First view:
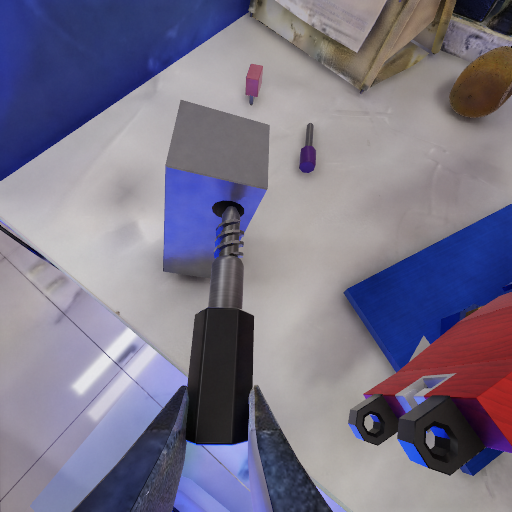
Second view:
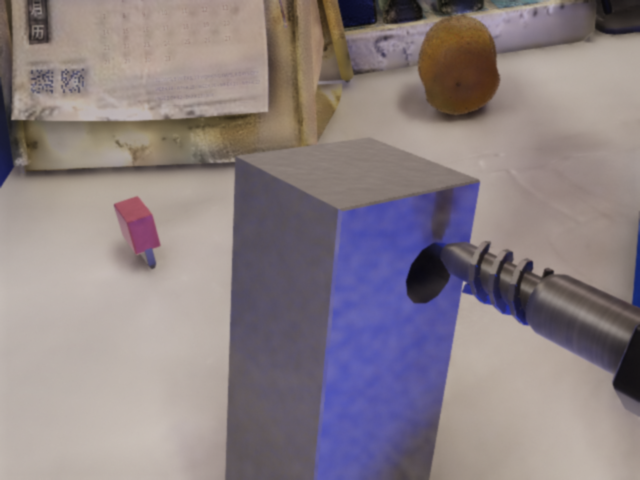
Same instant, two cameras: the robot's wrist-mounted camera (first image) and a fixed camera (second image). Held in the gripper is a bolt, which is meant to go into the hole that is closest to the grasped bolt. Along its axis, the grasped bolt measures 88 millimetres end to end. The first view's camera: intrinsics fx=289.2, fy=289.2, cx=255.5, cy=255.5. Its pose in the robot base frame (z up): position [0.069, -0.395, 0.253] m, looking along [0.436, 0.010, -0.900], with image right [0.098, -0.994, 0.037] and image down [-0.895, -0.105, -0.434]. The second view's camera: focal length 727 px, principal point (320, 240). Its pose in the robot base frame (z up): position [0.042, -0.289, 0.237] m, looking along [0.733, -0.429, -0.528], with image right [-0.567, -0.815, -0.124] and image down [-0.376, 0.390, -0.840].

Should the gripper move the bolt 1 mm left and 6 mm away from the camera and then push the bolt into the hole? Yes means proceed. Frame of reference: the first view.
Yes. It's already straight, so go ahead.

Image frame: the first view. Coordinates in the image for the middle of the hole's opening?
(228, 210)

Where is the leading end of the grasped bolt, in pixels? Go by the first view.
(231, 208)

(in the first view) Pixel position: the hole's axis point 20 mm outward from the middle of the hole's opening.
(224, 248)

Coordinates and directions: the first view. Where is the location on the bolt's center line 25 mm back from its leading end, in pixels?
(228, 259)

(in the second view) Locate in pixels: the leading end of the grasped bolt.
(446, 251)

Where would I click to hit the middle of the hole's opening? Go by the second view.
(430, 273)

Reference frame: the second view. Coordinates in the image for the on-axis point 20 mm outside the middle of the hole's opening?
(499, 310)

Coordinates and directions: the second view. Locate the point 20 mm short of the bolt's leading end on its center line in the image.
(519, 288)

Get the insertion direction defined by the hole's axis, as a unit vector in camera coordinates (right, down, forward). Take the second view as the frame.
[-0.61, -0.35, 0.71]

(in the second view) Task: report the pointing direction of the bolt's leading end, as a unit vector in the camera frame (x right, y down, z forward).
[-0.63, -0.36, 0.69]

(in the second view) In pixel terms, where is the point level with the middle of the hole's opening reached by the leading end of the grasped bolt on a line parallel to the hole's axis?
(435, 246)

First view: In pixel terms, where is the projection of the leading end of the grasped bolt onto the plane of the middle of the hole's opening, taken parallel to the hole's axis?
(232, 202)
